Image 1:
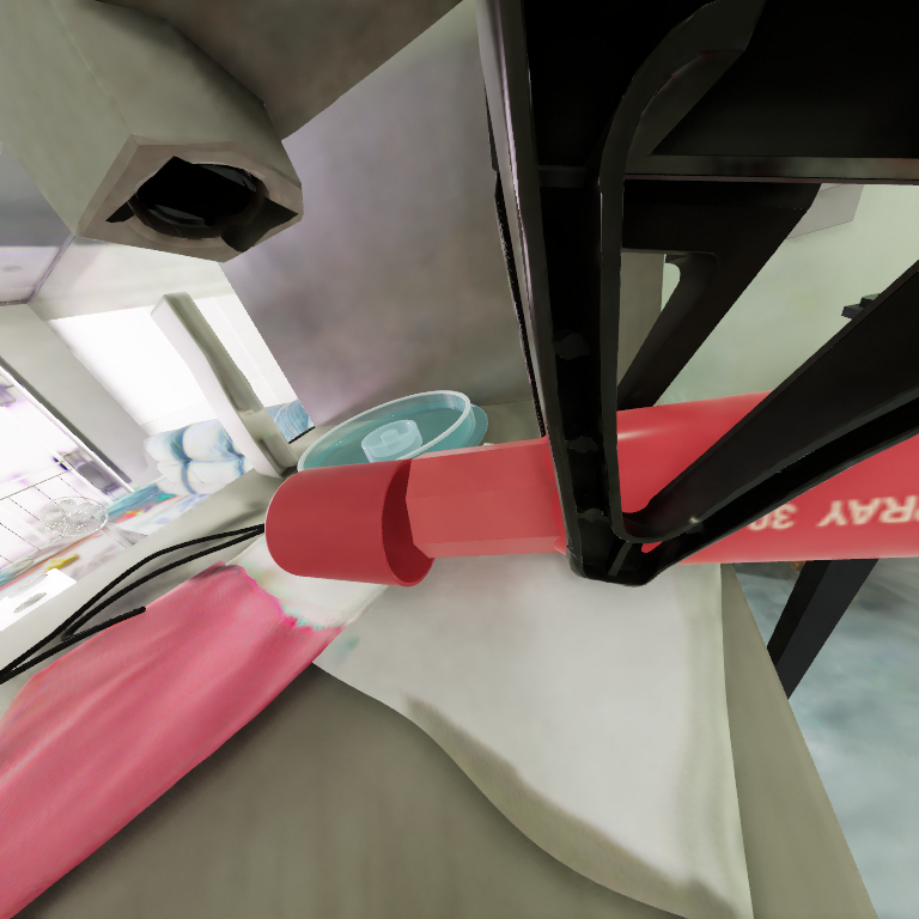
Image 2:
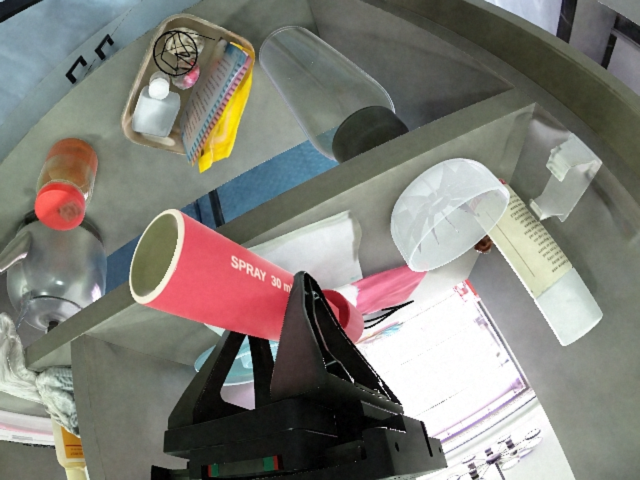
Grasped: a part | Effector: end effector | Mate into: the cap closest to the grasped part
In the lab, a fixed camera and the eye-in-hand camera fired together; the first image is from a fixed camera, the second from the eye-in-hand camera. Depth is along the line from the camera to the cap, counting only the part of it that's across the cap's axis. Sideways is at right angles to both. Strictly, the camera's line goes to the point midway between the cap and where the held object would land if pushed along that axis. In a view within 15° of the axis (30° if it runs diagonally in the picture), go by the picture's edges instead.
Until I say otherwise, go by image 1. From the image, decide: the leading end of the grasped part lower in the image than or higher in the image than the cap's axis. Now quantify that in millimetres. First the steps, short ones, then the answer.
Leading end at [426, 503], cap at [416, 519]
Gap along the axis ≈ 3.0 mm
Pushed straight in, it lands at [416, 503]
Its miss has a component of 16.3 px toward the top of the picture
Scale that way ≈ 3.69 px/mm
Offset = 16.3 / 3.69 = 4.4 mm
So: higher, 4.4 mm
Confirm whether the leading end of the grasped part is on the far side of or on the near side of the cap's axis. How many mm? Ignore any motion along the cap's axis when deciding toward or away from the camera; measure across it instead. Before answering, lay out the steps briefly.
Image 1: leading end at [426, 503], cap at [416, 519]
Image 2: leading end at [319, 320], cap at [324, 315]
Let g be the gap along the axis, d the offset away from image 1's camera, and s the offset downward in image 1
s ≈ -4.4 mm
In image 1 it looks 2.6 mm out along the axis: 0.88 g + 0.47 d + 0.01 s = 2.6
In image 2 it looks 0.4 mm out along the axis: 0.43 g + 0.87 d + 0.22 s = 0.4
Solving: g = 2.9 mm, d = 0.1 mm
So: far side, 0.1 mm
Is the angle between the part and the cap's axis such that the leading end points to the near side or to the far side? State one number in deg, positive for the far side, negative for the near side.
-7
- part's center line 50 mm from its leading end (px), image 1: [626, 485]
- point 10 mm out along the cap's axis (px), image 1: [450, 519]
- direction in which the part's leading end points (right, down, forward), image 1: [-0.97, 0.11, 0.21]
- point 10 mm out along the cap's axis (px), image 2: [317, 311]
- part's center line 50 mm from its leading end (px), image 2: [267, 301]
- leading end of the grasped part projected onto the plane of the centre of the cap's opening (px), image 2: [321, 321]
